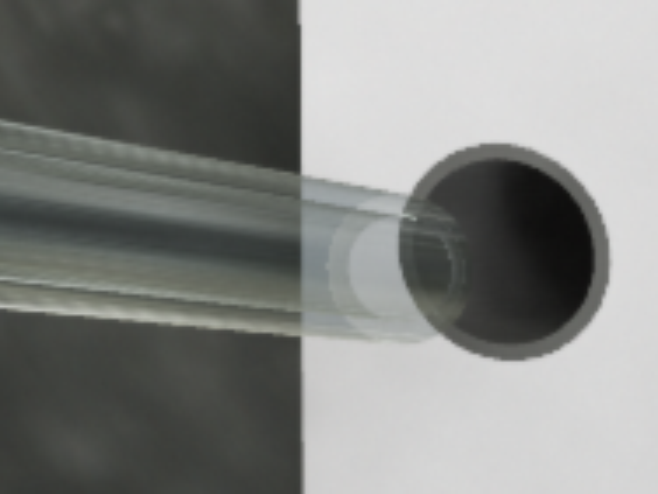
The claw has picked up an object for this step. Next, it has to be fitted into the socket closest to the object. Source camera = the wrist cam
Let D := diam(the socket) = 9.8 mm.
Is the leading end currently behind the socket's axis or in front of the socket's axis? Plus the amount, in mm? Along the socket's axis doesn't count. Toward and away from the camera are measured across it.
behind, 0.1 mm
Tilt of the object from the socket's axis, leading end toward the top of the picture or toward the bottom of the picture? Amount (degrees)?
down, 6°
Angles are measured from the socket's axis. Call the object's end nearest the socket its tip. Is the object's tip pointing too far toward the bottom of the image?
Yes
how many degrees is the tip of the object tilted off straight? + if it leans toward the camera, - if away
-3°
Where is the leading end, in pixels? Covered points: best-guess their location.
[400, 269]
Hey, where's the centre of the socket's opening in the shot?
[501, 251]
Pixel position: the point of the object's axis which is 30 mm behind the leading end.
[122, 230]
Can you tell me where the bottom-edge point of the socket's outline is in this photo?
[518, 344]
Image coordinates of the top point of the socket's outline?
[485, 159]
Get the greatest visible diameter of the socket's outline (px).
191 px
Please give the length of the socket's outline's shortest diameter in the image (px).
176 px
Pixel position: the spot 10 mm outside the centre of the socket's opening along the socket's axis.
[420, 260]
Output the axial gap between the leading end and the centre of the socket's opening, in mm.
12.3 mm
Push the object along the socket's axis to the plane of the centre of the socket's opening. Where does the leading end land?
[501, 257]
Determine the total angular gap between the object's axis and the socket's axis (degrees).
6°
